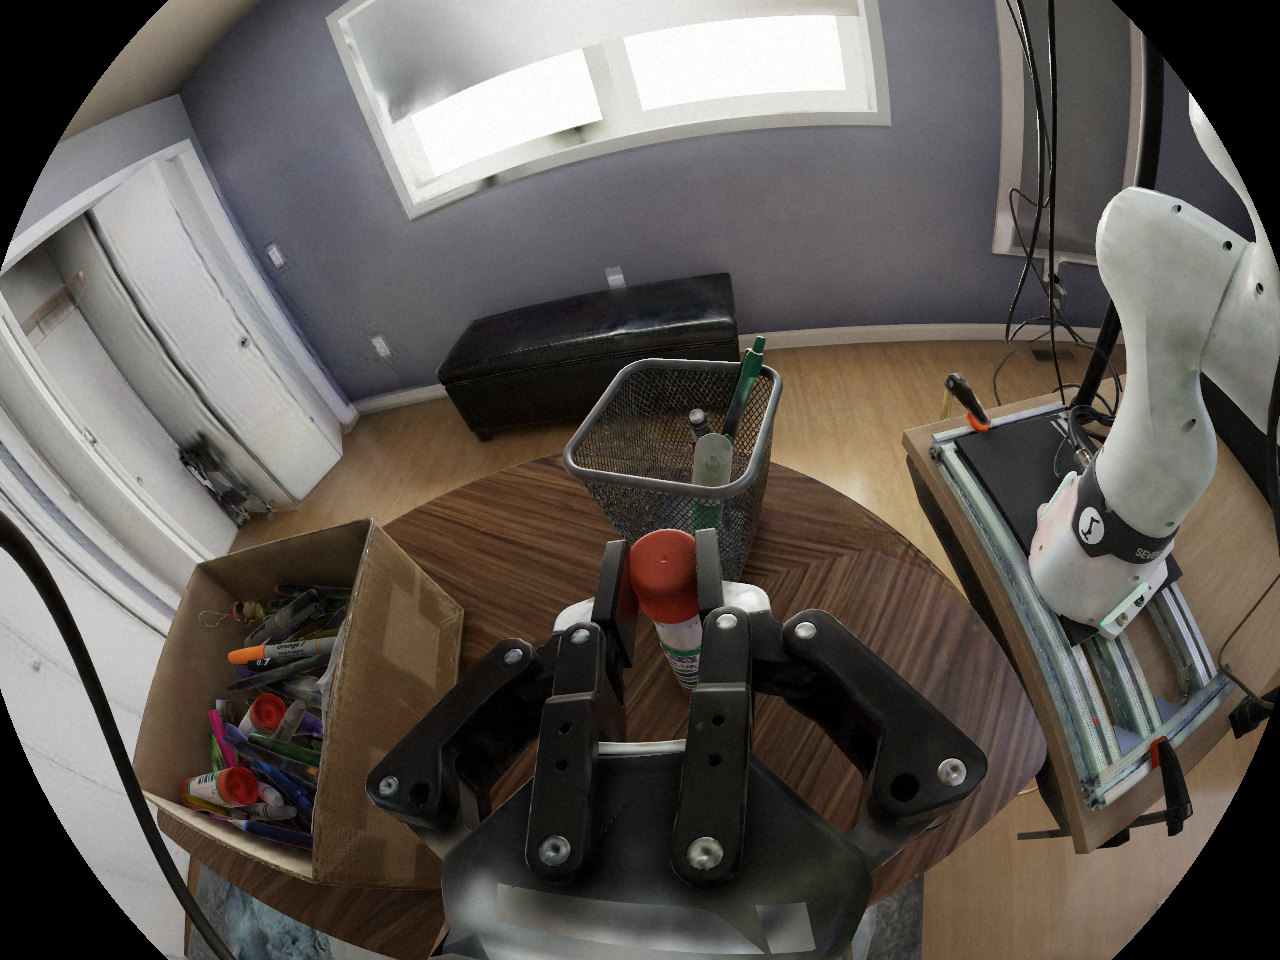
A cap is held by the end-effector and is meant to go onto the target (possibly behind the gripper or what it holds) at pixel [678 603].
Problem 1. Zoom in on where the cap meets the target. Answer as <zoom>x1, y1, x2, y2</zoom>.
<zoom>610, 540, 740, 670</zoom>
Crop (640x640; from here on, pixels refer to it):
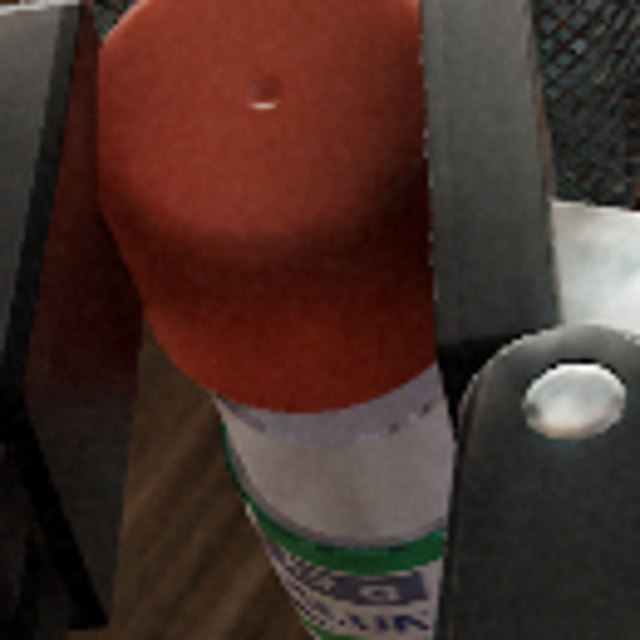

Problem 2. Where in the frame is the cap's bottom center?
(315, 253)

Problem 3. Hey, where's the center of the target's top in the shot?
(337, 314)

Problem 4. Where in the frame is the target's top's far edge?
(298, 196)

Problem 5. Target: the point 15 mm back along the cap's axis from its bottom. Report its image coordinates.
(280, 145)

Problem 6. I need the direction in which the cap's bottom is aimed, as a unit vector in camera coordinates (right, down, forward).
[0.21, 0.68, 0.70]

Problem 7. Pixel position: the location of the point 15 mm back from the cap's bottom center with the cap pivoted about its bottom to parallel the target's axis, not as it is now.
(280, 148)

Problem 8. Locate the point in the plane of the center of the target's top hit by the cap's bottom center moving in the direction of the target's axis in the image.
(345, 345)

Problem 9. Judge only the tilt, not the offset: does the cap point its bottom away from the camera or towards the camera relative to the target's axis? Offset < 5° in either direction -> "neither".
neither

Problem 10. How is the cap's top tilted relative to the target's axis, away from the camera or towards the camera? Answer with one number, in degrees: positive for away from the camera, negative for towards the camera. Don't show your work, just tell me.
1

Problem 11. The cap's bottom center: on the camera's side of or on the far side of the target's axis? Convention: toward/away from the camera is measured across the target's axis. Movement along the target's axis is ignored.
Camera's side

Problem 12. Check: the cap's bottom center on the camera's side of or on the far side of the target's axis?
Camera's side

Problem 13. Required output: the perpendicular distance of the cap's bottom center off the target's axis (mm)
2.9
